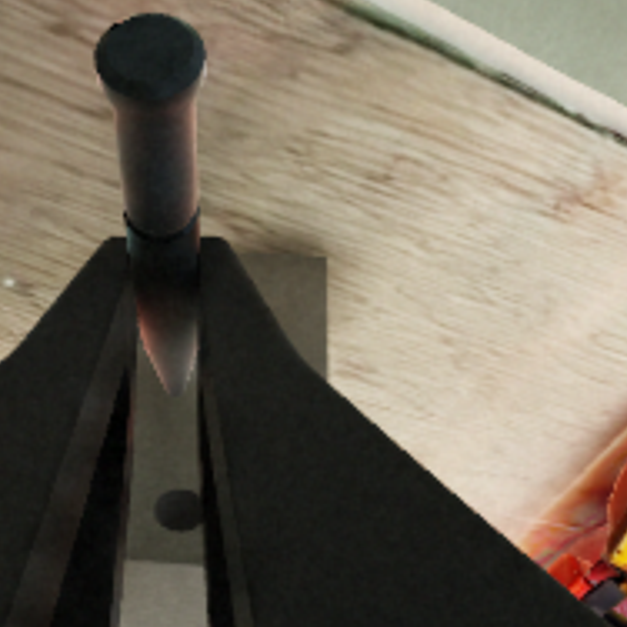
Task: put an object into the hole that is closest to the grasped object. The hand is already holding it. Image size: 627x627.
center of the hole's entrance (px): [180, 510]
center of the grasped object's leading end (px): [175, 387]
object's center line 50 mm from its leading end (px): [162, 220]
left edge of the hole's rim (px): [153, 511]
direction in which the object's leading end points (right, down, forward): [-0.01, 0.61, 0.79]
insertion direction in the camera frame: [0.00, 0.85, 0.52]
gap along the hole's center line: 32.9 mm
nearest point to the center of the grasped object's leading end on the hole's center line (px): [175, 386]
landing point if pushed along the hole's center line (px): [180, 510]
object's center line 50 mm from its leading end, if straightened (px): [166, 101]
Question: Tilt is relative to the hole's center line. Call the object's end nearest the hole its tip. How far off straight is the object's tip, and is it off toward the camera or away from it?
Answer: 21°, away from the camera
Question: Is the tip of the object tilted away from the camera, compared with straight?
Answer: Yes
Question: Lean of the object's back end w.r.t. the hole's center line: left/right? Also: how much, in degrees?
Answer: left, 1°
